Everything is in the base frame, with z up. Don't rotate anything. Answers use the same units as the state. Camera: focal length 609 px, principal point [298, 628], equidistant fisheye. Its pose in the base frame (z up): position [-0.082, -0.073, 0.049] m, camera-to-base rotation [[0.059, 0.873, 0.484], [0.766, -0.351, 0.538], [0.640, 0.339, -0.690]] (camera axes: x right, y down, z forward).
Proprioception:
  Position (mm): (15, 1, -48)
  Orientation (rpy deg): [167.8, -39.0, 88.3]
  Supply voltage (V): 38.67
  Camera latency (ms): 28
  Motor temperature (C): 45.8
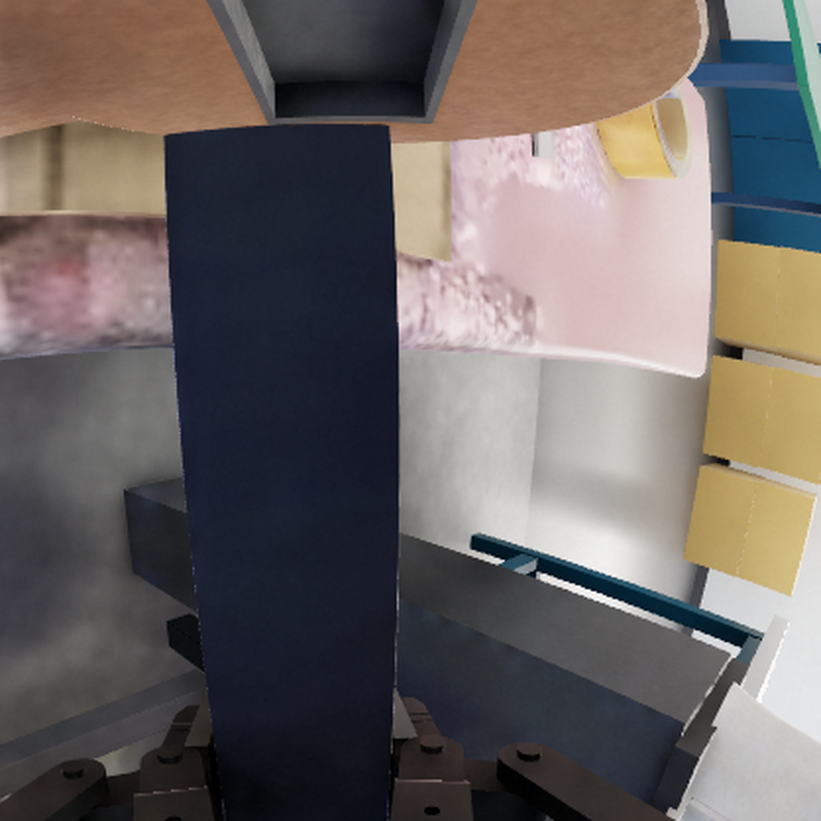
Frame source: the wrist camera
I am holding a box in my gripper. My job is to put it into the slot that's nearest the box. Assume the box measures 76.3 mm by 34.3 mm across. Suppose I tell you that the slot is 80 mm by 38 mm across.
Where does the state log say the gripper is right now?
(15, 1, -48)
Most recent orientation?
[167.8, -39.0, 88.3]
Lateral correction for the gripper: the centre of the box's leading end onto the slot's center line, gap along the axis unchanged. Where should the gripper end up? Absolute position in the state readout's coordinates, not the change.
(15, 4, -29)
